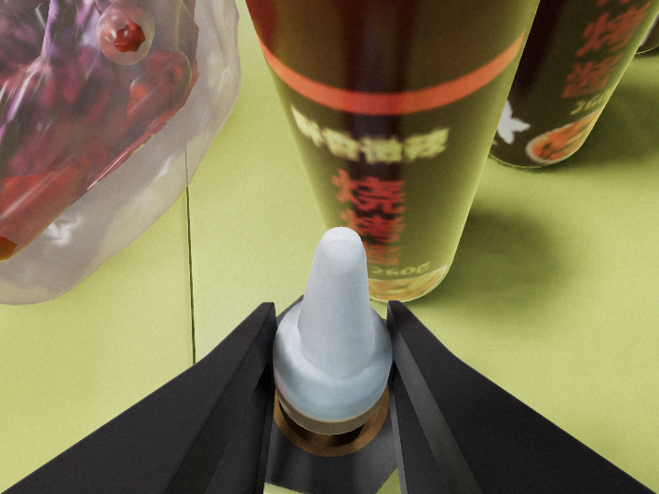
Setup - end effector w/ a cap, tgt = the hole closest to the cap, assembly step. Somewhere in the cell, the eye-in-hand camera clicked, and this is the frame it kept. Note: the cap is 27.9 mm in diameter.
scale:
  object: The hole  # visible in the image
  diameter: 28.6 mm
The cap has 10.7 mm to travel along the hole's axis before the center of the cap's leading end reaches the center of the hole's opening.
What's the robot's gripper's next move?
Tilt the cap's back end 8° right and 5° down in the image, pivoting on its leading end. Shift the cap 1.7 mm right. Then slide it straight in.
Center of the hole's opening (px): x=329, y=390
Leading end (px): x=330, y=379
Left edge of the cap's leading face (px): x=275, y=379
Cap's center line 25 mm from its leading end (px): x=334, y=336
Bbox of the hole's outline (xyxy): [277, 341, 380, 446]
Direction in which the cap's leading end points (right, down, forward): [-0.04, 0.58, 0.81]
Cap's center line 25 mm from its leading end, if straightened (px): x=350, y=347
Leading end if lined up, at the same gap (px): x=336, y=380
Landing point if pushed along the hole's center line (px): x=323, y=389
